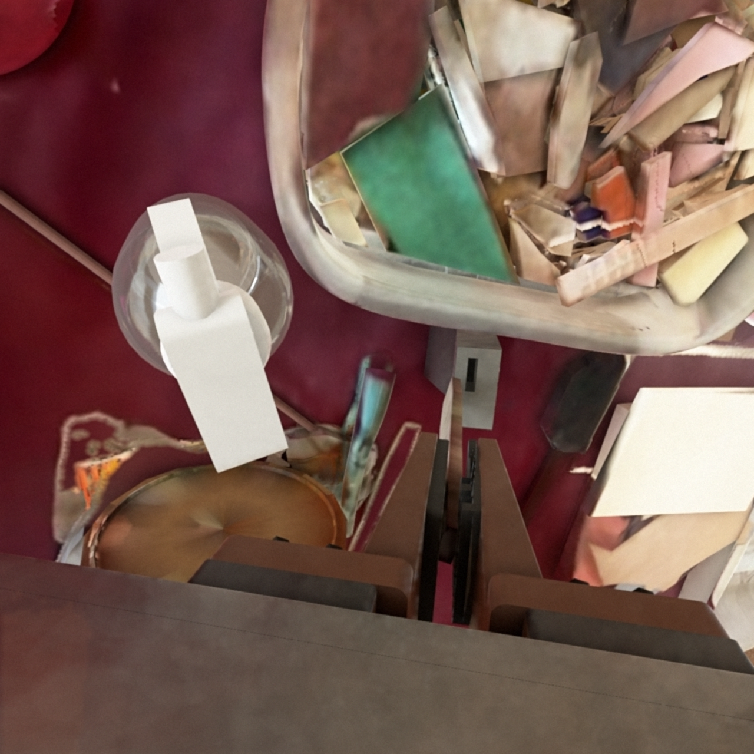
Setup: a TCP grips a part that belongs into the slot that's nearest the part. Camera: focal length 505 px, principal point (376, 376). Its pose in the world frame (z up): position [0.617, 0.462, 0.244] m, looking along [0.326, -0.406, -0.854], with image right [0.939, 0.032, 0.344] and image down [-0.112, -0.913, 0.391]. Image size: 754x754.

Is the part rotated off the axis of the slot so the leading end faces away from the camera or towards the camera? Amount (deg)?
1 degree away
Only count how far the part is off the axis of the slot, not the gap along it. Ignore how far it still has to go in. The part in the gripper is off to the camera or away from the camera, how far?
Away from the camera, 5 mm.
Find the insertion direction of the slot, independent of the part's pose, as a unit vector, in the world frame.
[0.48, -0.13, -0.87]
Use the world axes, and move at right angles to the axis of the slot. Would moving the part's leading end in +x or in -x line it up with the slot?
+x
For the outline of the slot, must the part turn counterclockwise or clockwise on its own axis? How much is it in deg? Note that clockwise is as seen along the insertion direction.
13 degrees counterclockwise
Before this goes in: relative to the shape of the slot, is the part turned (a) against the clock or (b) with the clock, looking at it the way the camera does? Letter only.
b
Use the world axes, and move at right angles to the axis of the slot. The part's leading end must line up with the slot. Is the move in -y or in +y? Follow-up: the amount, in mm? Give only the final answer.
6 mm +y
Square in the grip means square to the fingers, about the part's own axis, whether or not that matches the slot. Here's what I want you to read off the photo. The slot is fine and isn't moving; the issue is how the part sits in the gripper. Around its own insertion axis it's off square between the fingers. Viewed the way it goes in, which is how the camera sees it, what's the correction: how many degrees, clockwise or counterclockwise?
13 degrees counterclockwise
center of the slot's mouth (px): (471, 375)
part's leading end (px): (451, 390)
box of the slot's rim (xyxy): [464, 357, 478, 392]
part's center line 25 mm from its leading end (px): (451, 409)
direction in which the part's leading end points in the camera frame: [0.15, -0.26, 0.95]
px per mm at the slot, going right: 2.3
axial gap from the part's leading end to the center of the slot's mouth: 7 mm
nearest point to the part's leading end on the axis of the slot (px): (471, 379)
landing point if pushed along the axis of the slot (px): (451, 386)
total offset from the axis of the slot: 10 mm
